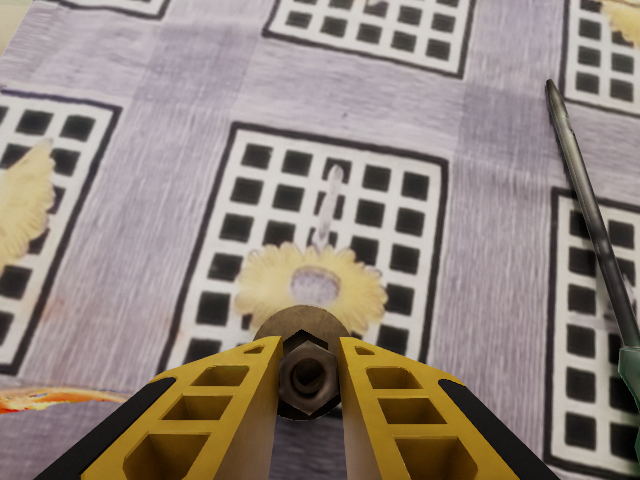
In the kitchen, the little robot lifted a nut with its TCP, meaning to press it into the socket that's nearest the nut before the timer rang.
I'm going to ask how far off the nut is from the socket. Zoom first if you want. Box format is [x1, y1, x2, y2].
[230, 290, 380, 440]
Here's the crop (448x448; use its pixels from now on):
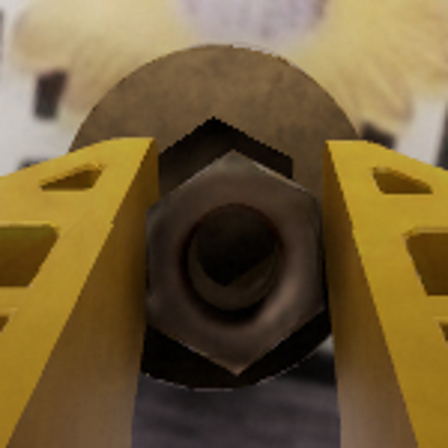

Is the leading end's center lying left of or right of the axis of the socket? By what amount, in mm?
2.5 mm right

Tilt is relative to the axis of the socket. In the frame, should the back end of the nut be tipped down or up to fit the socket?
down

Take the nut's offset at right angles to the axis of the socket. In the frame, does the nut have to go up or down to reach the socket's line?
It has to go up in the frame.

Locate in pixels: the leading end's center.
(235, 243)

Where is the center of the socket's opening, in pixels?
(215, 211)

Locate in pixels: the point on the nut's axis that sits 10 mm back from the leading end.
(233, 256)

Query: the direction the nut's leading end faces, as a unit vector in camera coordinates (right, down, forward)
[-0.02, 0.32, 0.95]

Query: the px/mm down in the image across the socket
8.7

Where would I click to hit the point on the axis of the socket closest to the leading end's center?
(214, 216)

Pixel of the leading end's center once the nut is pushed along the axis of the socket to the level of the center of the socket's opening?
(235, 238)

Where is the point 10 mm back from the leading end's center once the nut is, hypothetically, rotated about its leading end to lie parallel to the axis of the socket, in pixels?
(233, 268)
